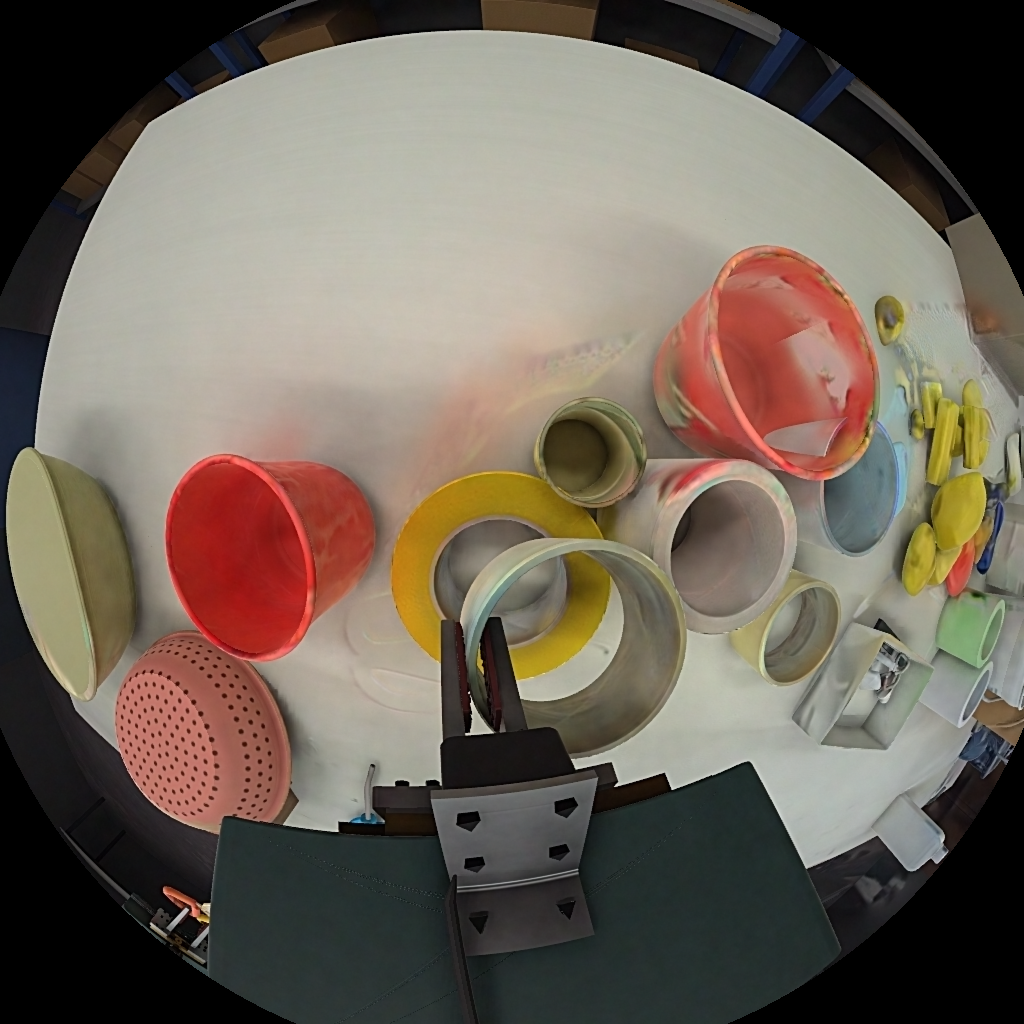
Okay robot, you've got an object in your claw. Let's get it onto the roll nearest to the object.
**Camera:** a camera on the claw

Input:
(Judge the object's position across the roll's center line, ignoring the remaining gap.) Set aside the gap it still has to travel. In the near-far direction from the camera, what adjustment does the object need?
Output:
Move it nearer the camera.
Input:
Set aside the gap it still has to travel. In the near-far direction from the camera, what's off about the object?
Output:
It's too far from the camera.
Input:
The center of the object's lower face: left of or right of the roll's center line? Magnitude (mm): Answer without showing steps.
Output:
26.3 mm right
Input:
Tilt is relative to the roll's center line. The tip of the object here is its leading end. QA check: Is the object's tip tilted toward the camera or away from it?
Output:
The tip is tilted 10.2° away from the camera.
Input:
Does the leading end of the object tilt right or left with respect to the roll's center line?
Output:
Left
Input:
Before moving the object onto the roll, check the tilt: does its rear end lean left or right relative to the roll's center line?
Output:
Right
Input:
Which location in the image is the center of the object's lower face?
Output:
(550, 627)
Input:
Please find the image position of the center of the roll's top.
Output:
(499, 586)
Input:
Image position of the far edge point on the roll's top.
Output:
(506, 682)
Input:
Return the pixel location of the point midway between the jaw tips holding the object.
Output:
(471, 634)
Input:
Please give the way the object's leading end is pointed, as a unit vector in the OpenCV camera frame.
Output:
[-0.17, 0.06, 0.98]
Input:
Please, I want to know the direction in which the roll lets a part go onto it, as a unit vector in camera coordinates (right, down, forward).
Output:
[0.01, -0.13, 0.99]
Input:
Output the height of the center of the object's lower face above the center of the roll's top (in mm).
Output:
38.3
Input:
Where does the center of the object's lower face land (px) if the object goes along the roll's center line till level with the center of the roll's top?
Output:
(544, 600)
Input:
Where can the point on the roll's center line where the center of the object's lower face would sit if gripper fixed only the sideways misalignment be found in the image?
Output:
(496, 610)
